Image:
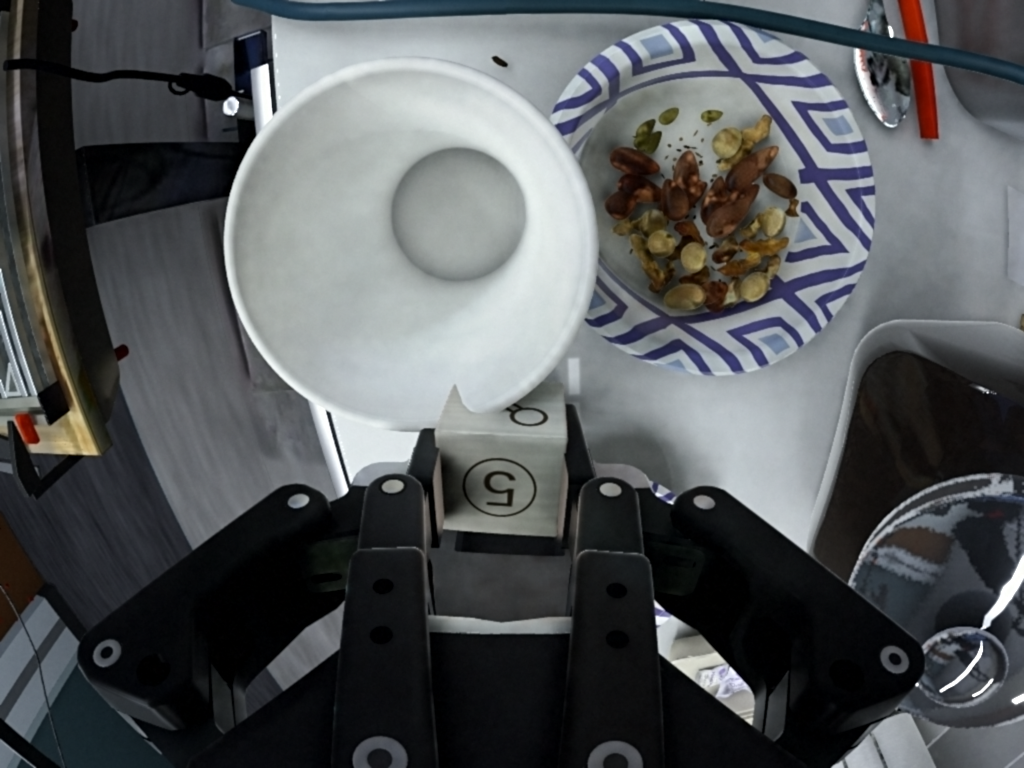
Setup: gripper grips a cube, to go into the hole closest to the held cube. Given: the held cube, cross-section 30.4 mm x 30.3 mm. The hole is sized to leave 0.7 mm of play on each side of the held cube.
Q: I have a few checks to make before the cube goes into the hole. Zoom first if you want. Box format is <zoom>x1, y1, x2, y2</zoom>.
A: <zoom>390, 380, 670, 660</zoom>
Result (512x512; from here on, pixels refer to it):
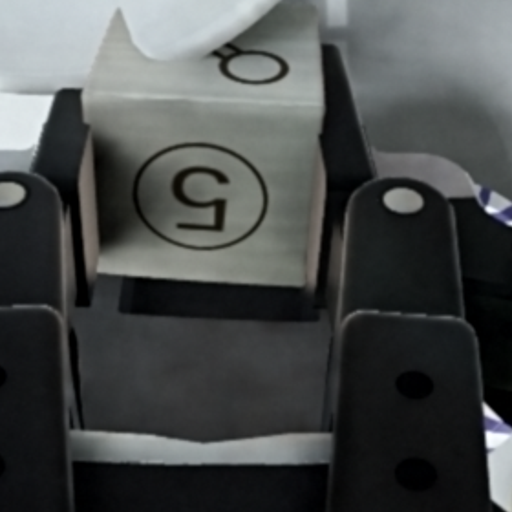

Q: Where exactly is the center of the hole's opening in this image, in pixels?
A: (220,254)

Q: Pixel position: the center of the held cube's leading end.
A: (207,216)

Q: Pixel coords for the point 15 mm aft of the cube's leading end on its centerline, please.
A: (208,136)

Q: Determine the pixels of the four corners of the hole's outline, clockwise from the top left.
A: (136,194), (307,202), (320,322), (117,313)

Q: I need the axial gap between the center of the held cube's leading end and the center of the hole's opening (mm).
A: 13.8 mm

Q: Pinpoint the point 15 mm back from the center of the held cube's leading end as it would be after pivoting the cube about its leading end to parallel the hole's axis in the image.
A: (211,136)

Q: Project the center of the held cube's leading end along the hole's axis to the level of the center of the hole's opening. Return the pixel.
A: (203,282)

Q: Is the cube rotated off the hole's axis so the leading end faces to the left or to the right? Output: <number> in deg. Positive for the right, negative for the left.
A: +1.2

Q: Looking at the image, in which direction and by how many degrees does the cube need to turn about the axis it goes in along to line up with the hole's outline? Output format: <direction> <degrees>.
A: counterclockwise 2.8

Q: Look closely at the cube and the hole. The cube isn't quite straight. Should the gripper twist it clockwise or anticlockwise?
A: anticlockwise

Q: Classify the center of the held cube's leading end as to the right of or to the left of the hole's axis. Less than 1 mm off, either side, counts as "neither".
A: left

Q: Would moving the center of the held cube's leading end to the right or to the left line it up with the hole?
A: right

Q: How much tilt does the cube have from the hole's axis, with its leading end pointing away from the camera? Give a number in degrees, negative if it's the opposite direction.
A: +0.6

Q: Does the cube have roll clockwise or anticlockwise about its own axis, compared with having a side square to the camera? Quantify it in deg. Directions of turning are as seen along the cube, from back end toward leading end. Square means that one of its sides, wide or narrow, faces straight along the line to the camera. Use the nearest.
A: clockwise, 3.7 deg

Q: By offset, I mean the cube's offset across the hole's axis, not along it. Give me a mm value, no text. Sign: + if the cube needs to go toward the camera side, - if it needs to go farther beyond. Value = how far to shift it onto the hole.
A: -7.4
